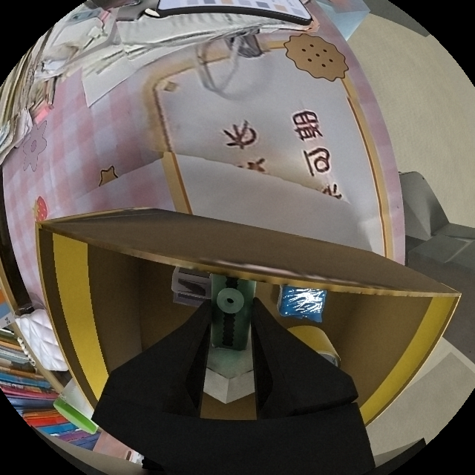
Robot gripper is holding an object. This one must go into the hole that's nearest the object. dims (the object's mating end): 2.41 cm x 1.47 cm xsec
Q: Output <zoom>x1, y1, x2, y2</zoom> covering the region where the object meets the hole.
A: <zoom>160, 220, 300, 360</zoom>
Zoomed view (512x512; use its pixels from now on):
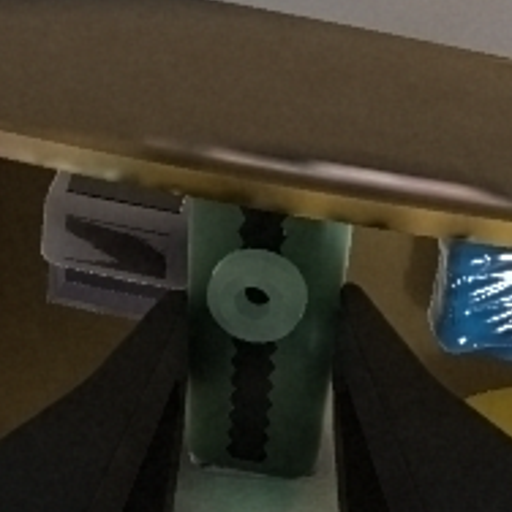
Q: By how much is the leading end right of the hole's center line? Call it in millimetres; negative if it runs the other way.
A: -0.4
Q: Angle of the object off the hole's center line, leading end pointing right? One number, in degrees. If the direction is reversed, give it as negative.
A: +1.3
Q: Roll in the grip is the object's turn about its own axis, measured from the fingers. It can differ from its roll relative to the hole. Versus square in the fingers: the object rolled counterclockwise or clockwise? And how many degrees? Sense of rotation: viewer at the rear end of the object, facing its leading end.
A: clockwise, 11.0°
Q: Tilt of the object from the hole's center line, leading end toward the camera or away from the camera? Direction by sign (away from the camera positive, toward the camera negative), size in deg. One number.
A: -0.6
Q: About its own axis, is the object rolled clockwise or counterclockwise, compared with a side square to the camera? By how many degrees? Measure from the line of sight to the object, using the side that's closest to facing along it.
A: clockwise, 9.7°
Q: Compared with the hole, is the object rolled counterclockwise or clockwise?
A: clockwise
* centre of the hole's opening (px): (256, 448)
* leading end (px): (253, 456)
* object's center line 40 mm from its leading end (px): (268, 273)
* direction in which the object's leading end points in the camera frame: [-0.08, 0.98, 0.18]
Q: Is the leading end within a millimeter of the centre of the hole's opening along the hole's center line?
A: yes
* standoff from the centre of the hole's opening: 0.3 mm
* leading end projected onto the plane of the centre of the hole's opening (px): (253, 458)
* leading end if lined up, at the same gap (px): (257, 447)
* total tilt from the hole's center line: 1.4°
